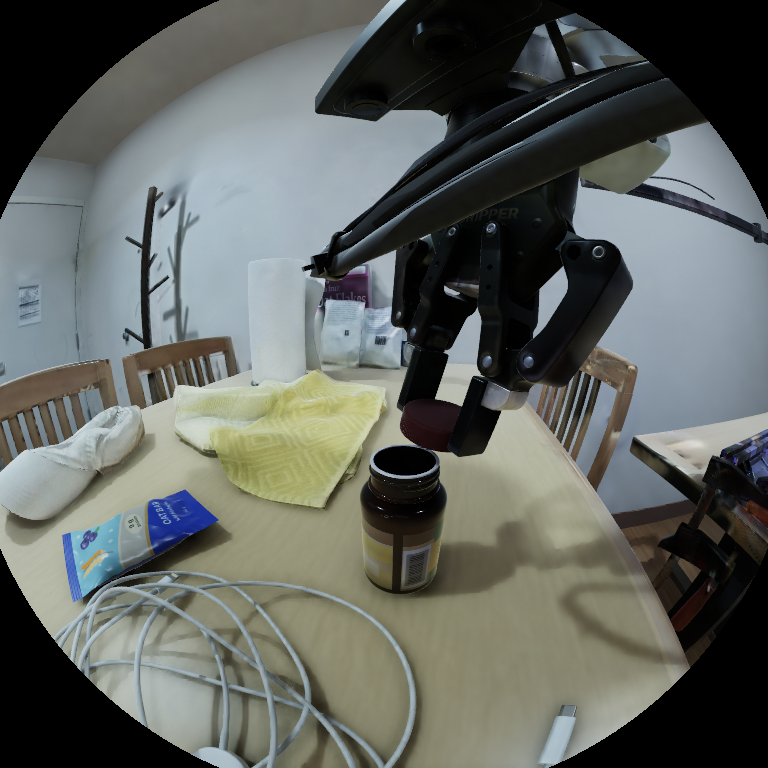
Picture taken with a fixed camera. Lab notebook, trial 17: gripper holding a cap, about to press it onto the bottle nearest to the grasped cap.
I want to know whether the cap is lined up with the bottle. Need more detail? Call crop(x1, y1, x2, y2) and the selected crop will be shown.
crop(300, 340, 530, 570)
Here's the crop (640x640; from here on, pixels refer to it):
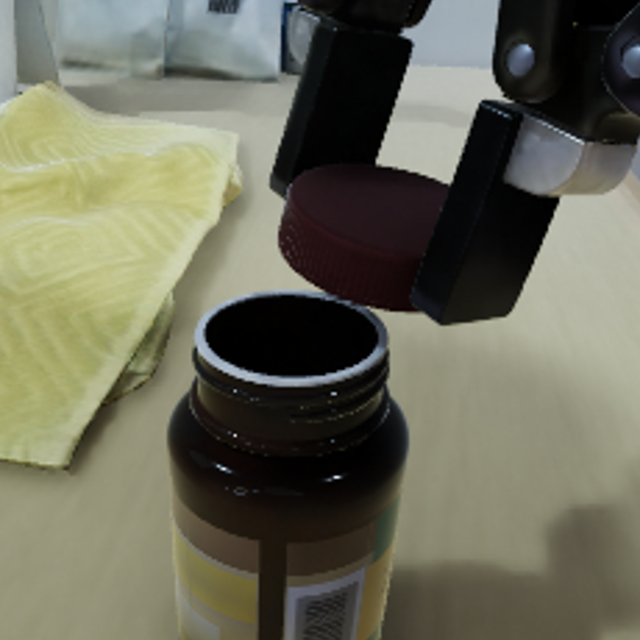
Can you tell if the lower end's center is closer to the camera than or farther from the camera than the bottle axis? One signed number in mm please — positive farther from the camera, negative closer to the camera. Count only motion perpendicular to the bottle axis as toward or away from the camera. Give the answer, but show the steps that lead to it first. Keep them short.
Lower end at (382, 254), bottle at (291, 331)
Gap along the axis ≈ 9.5 mm
Pushed straight on, it lands at (379, 299)
Its miss has a component of 35.8 px farther from the camera
Scale that way ≈ 2.44 px/mm
Offset = 35.8 / 2.44 = 14.7 mm
Answer: 14.7
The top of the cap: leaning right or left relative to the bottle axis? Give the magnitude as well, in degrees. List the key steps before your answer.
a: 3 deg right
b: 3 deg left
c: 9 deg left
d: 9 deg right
Lower end at (382, 254)
10 mm back along its center line: (393, 208)
If it were straight, that would be at (385, 206)
The difference has a component of 7.8 px right
At about 5.29 px/mm, that's 7.8 / 5.29 = 1.5 mm
Its top leans asin(1.5 / 10) = 9° that way, so its lower end points left
Answer: d
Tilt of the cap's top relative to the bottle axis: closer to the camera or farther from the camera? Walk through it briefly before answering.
Lower end at (382, 254)
10 mm back along its center line: (393, 208)
If it were straight, that would be at (385, 206)
The difference has a component of 1.4 px closer to the camera
At about 1.83 px/mm, that's 1.4 / 1.83 = 0.8 mm
Its top leans asin(0.8 / 10) = 5° that way, so its lower end points farther from the camera
Answer: Closer
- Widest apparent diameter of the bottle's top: 196 px
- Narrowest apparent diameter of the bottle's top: 94 px
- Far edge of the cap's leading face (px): (381, 210)
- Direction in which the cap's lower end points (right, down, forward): [-0.13, 0.93, 0.33]
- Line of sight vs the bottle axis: 61 deg
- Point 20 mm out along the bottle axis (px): (294, 229)
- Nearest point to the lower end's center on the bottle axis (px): (293, 284)
